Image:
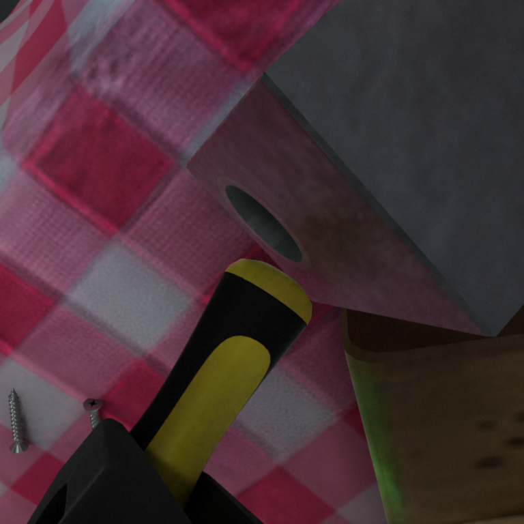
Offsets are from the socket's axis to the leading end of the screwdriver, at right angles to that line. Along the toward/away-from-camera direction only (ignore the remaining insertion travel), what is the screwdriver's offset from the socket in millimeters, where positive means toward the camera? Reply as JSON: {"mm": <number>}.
{"mm": -2.1}
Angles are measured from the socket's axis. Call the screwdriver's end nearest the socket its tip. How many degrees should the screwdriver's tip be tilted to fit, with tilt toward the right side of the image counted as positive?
11°
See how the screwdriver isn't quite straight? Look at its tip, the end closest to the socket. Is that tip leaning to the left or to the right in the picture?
Left
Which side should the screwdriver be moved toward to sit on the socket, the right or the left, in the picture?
left
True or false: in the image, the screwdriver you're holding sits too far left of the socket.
False
